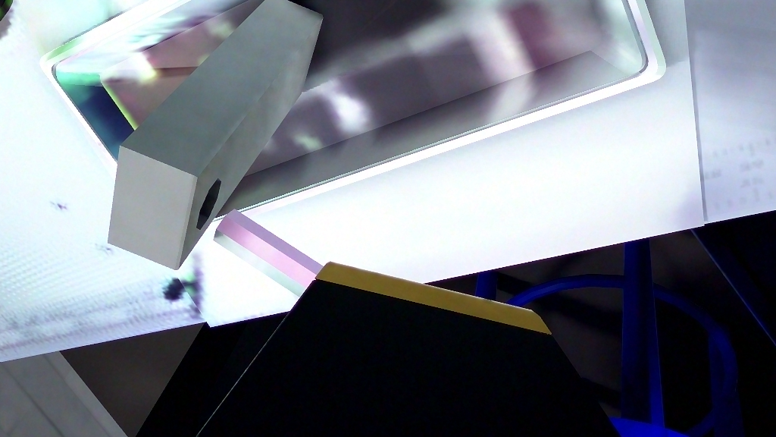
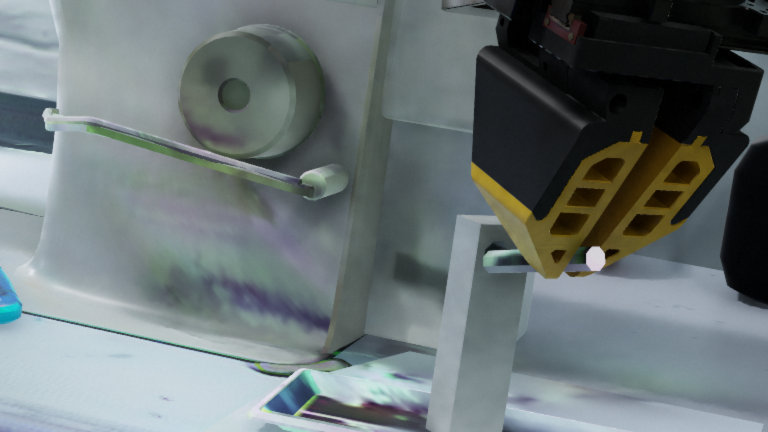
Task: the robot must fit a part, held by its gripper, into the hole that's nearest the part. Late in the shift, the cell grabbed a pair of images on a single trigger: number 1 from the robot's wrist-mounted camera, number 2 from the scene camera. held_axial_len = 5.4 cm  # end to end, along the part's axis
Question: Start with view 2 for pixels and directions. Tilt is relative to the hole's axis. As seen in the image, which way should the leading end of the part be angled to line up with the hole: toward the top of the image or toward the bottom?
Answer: top
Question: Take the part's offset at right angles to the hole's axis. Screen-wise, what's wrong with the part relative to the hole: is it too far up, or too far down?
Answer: It's too far down on the screen.
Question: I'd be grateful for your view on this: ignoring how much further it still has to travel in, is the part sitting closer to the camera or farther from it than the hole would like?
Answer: closer
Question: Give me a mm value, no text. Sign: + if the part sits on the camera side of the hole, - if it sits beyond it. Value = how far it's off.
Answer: 4.0
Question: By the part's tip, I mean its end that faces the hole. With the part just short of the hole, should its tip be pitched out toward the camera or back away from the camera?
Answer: Out toward the camera
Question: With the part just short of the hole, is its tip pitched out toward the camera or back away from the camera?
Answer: Back away from the camera
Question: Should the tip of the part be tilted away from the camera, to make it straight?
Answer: No
